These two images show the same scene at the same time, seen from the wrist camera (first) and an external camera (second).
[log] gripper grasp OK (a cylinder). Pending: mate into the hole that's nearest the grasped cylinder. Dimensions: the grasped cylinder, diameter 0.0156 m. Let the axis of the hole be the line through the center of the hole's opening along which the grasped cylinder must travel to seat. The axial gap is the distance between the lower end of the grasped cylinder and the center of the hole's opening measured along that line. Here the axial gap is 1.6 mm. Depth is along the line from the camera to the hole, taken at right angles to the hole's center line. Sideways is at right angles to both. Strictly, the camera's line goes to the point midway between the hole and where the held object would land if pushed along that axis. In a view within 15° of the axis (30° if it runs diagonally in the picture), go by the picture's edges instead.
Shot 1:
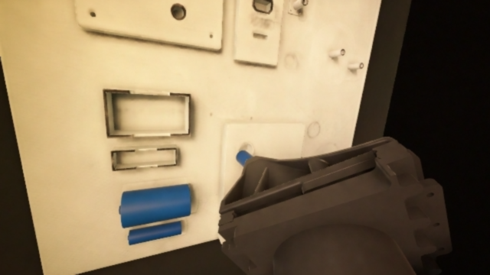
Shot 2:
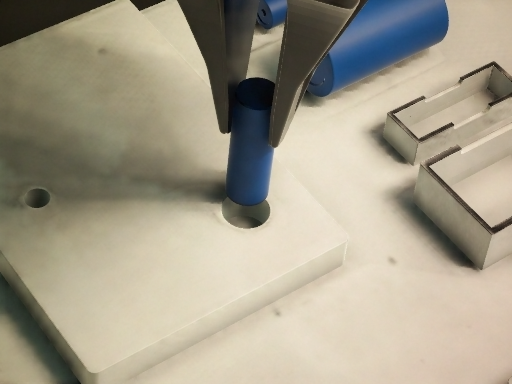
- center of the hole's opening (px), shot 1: (245, 150)
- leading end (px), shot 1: (242, 156)
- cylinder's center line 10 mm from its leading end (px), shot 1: (245, 159)
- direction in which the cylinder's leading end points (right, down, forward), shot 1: [-0.39, -0.23, 0.89]
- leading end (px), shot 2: (246, 190)
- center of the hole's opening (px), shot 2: (245, 209)
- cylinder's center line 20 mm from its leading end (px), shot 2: (251, 152)
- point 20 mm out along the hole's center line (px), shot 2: (248, 171)
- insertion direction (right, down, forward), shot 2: [-0.06, 0.66, 0.75]
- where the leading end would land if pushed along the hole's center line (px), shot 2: (246, 193)
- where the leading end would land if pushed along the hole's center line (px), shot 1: (241, 156)
